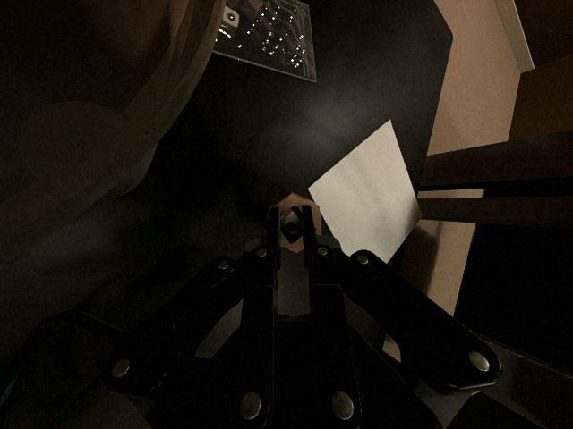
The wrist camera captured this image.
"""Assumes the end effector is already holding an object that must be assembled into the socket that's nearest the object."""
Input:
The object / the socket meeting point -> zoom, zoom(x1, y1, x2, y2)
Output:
zoom(230, 170, 330, 270)
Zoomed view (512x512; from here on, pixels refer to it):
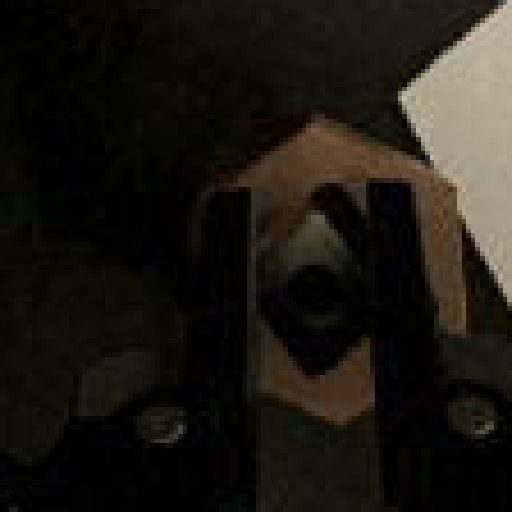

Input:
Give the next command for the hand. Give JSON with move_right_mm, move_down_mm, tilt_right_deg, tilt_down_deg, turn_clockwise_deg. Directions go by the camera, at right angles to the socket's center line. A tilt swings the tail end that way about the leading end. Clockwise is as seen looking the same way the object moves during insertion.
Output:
{"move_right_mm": 2.0, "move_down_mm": -0.5, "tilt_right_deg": 0, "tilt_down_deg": 7, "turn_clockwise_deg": 0}
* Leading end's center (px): (313, 285)
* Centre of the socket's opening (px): (327, 277)
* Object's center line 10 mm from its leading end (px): (313, 292)
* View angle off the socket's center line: 12 degrees
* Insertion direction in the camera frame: [0.03, -0.16, 0.99]
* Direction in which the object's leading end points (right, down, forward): [0.03, -0.04, 1.00]

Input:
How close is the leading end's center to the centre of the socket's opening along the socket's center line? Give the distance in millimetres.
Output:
Unclear when looking along the axis: probably 0 to 5 mm. A look from the side would settle it.
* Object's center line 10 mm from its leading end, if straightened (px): (313, 300)
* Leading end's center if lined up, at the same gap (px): (327, 282)
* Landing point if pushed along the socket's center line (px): (313, 280)
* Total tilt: 7 degrees
